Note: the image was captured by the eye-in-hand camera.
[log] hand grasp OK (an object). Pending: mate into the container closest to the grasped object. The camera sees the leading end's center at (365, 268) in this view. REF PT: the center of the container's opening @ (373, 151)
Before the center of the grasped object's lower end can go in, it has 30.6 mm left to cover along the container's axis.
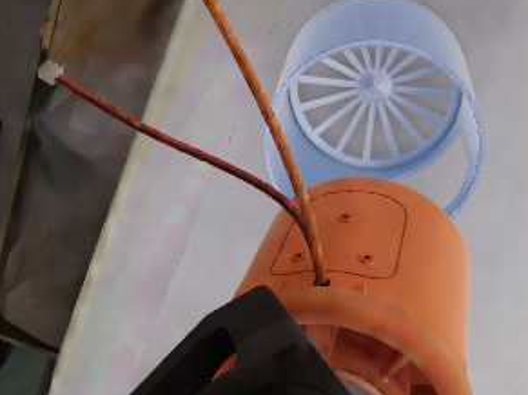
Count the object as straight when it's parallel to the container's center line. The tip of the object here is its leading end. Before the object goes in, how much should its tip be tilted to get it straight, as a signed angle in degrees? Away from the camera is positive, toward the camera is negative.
+6°
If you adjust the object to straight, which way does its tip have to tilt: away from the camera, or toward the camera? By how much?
Away from the camera, 6 degrees
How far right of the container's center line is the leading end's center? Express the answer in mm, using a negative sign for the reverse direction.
-1.3
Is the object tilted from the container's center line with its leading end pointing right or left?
right
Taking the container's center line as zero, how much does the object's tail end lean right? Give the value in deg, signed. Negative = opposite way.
-7
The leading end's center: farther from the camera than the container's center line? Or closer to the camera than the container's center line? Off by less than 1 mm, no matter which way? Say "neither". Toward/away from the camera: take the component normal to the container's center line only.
farther
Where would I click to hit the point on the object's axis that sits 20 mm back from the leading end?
(352, 317)
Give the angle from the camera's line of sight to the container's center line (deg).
21
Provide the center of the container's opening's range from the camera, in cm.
26.7 cm
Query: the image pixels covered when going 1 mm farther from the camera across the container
3.7
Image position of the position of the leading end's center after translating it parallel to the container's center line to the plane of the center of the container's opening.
(367, 215)
